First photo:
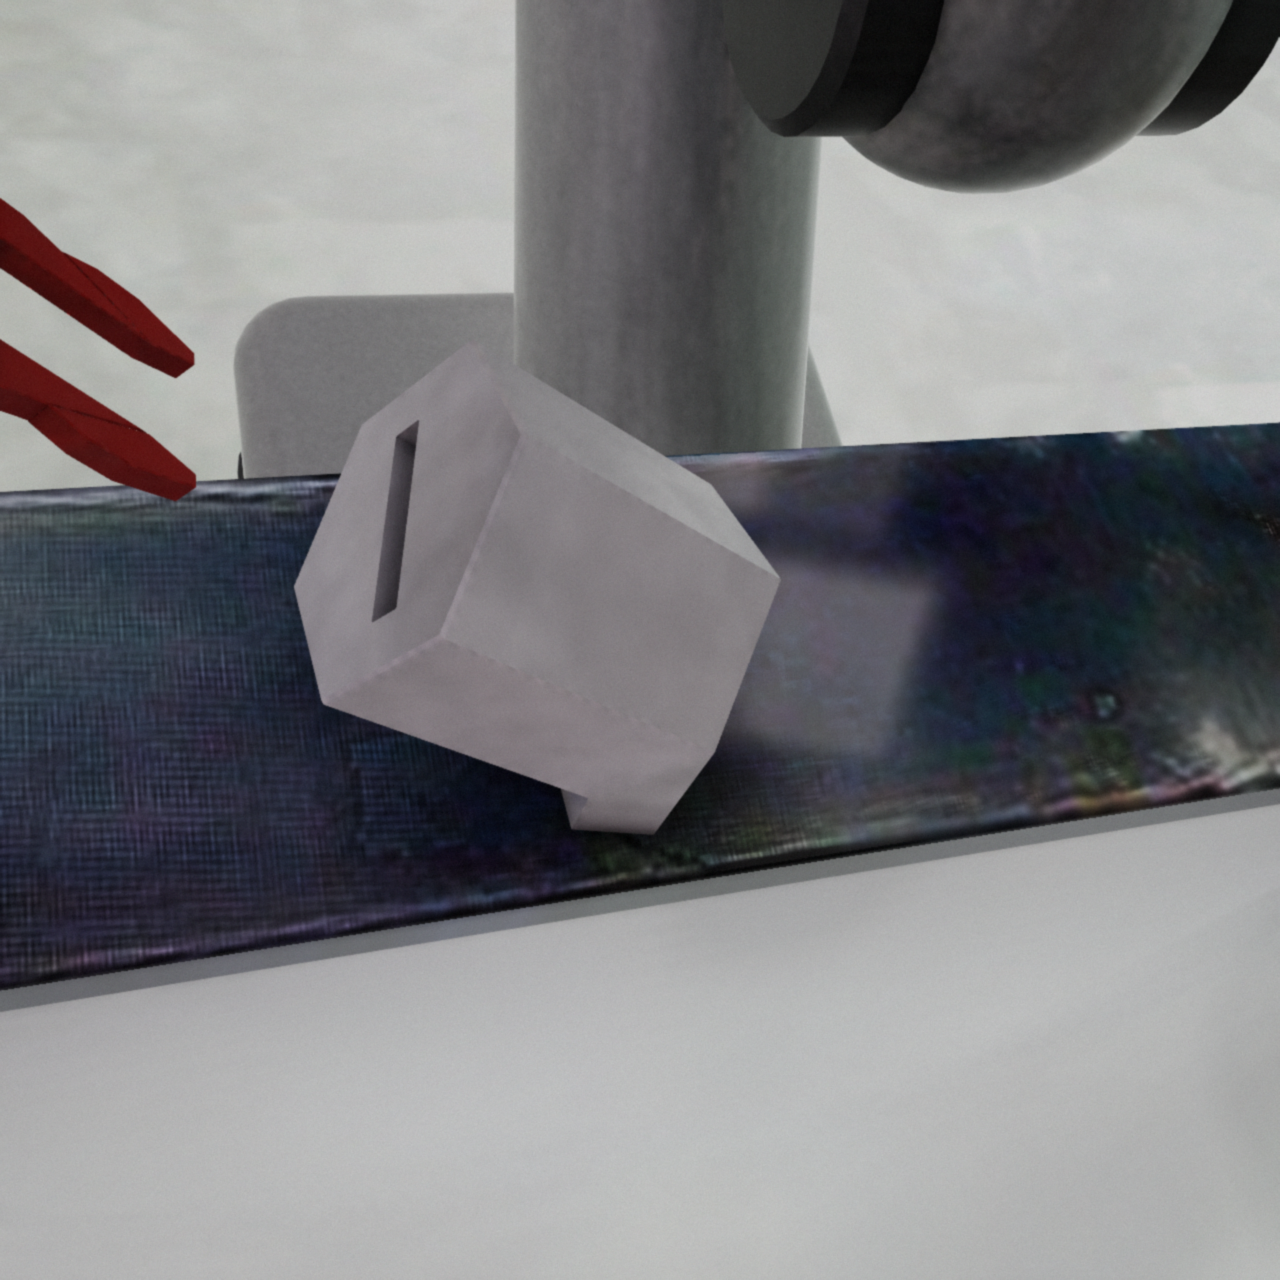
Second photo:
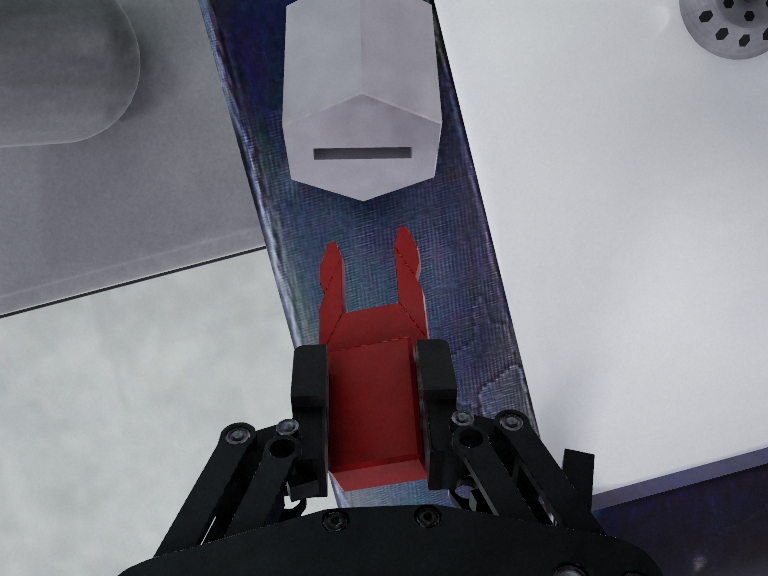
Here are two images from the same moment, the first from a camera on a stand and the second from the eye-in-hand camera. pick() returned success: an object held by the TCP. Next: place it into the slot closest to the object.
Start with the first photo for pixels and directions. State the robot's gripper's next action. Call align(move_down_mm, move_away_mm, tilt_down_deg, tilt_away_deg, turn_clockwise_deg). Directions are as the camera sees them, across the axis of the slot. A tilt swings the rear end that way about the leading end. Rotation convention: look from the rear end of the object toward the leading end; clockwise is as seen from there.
align(-0.9, 0.4, 8, 12, 15)
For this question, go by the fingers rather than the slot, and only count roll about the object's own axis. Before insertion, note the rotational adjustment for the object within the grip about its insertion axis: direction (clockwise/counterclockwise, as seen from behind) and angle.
Clockwise, 15°
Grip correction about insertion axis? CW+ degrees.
+15°
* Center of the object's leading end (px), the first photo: (186, 425)
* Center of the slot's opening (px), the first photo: (396, 517)
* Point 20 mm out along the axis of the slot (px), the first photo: (267, 456)
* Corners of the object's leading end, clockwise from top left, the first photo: (175, 365), (195, 351), (197, 490), (175, 505)
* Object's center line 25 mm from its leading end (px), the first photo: (3, 304)
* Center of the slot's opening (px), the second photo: (362, 153)
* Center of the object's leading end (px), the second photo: (368, 238)
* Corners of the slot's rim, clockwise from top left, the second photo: (312, 148), (412, 146), (411, 158), (313, 159)
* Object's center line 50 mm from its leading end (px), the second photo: (375, 379)
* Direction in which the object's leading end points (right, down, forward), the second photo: [-0.05, -0.76, 0.65]
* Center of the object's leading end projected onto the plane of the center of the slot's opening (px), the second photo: (365, 153)
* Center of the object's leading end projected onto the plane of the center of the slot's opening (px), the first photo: (394, 523)
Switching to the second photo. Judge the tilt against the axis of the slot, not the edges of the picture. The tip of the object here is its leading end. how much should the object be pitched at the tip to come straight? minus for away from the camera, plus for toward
+14°
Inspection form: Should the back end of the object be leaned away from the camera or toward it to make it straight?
The back end should be leaned 14° away from the camera.
